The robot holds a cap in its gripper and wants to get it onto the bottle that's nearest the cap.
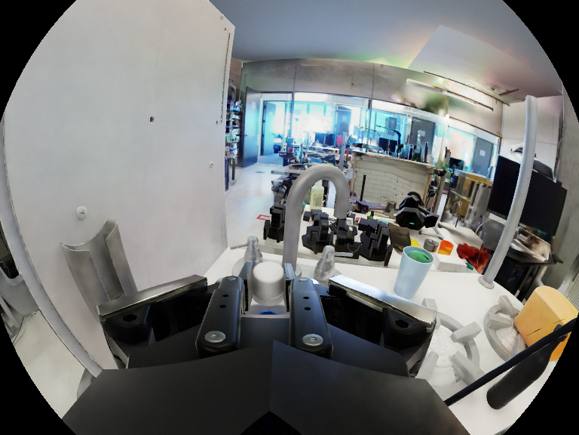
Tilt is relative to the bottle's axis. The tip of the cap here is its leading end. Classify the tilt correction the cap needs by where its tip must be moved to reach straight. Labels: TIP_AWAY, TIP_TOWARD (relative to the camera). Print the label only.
TIP_TOWARD
